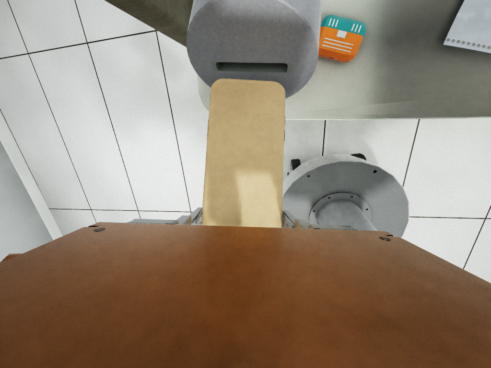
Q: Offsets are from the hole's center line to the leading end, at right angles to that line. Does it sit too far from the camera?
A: No.
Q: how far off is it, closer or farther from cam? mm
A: closer, 4.3 mm
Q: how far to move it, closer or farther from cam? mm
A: farther, 4.3 mm
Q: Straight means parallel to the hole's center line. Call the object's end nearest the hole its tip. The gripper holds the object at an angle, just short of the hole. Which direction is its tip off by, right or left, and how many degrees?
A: Left, 5 degrees
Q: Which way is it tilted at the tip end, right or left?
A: left
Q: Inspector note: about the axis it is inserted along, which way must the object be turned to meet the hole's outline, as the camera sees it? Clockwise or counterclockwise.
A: counterclockwise
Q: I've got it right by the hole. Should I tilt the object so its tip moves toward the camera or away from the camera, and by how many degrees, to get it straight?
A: Tip away from the camera, 2°
